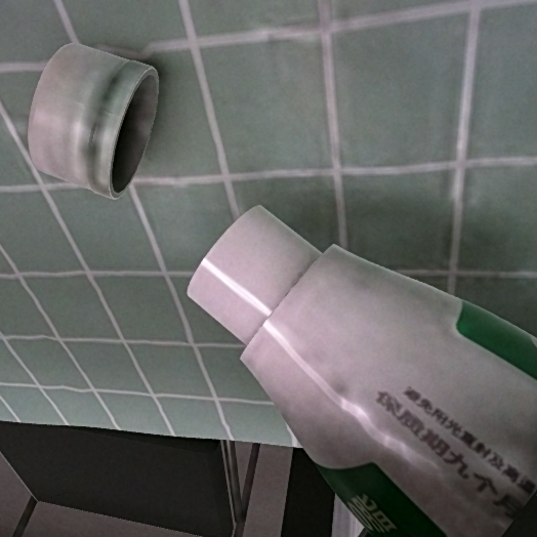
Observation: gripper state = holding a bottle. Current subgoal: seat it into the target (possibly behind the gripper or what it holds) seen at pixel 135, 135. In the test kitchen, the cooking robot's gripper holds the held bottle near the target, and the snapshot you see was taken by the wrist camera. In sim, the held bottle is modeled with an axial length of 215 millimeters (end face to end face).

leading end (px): x=225, y=251
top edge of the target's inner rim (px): x=154, y=76
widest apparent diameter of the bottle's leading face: 116 px
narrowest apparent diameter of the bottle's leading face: 24 px
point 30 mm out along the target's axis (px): x=236, y=171
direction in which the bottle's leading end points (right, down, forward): [-0.76, -0.62, 0.18]
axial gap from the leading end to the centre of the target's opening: 34.6 mm
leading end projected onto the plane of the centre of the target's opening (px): x=99, y=207
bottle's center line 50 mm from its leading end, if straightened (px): x=406, y=314
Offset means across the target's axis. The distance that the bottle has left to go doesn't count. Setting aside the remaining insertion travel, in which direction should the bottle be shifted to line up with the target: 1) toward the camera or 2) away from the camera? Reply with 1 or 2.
2
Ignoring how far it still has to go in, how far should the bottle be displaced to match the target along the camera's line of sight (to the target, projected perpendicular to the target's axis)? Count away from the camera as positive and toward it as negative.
+13.0 mm
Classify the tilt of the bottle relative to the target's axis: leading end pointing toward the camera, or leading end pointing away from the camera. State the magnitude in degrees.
away, 14°
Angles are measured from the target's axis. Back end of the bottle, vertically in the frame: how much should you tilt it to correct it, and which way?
19°, up
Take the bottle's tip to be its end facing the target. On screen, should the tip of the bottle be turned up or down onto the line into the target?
down
